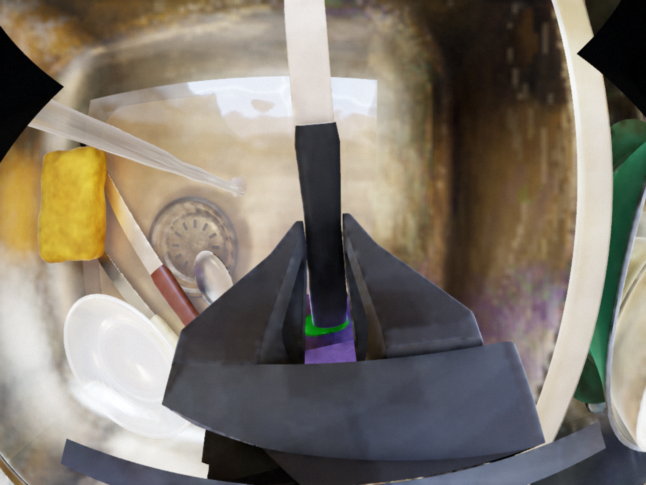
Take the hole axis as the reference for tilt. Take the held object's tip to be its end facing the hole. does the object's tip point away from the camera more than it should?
yes

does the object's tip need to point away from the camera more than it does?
no

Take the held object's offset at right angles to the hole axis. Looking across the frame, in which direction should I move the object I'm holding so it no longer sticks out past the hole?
To the left.

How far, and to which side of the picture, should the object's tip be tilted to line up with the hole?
5° to the right

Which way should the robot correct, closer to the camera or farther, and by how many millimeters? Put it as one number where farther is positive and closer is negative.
+4 mm
